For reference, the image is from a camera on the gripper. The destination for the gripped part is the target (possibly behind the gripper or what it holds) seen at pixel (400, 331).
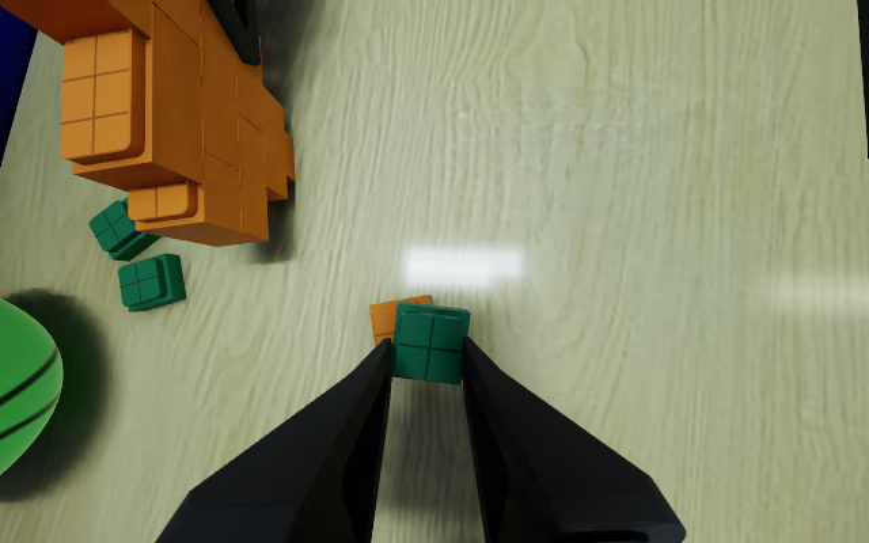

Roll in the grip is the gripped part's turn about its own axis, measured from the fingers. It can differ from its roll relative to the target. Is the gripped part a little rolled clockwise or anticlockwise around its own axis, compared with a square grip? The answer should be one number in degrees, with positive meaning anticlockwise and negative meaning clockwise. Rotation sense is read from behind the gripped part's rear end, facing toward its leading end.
-8
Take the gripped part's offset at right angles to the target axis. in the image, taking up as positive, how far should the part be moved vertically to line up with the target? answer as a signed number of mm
+2.0 mm
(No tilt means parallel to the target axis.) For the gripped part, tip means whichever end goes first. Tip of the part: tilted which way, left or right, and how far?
6° to the left
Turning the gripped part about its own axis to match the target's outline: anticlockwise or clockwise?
anticlockwise
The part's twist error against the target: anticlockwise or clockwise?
The twist error is clockwise.
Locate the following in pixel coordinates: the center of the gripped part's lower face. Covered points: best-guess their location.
(429, 338)
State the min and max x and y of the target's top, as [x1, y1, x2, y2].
[370, 300, 431, 362]
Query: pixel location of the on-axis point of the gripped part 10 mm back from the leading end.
(429, 345)
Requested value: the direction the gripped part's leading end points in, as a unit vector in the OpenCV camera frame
[-0.03, -0.01, 1.00]
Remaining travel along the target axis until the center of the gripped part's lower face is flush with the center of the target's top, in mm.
Can't tell exactly when looking along the axis: about 0 to 12 mm. A look from the side would settle it.
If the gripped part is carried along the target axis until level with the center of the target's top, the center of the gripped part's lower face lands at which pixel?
(431, 335)
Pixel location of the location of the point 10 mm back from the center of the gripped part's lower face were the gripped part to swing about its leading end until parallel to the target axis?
(427, 342)
